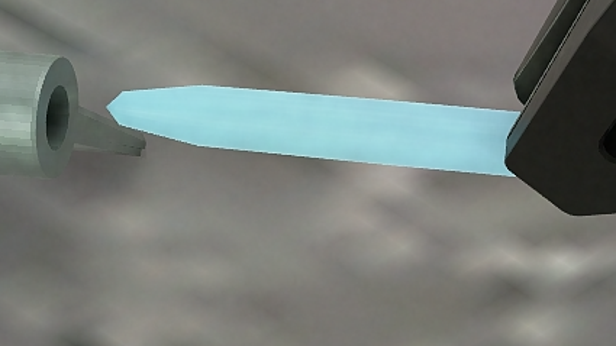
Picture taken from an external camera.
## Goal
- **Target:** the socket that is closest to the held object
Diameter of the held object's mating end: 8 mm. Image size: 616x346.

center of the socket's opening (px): [57, 117]
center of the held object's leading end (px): [106, 106]
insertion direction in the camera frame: [-0.96, -0.08, 0.26]
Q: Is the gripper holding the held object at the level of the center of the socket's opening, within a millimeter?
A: no
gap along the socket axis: 5.3 mm
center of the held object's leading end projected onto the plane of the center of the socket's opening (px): [68, 103]
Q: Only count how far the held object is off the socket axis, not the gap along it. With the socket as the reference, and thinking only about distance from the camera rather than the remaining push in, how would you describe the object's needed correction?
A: Closer to the camera
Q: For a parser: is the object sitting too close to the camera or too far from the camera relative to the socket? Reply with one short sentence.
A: It is too far from the camera.
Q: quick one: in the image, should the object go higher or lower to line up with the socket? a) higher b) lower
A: b
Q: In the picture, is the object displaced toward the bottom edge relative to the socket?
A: No
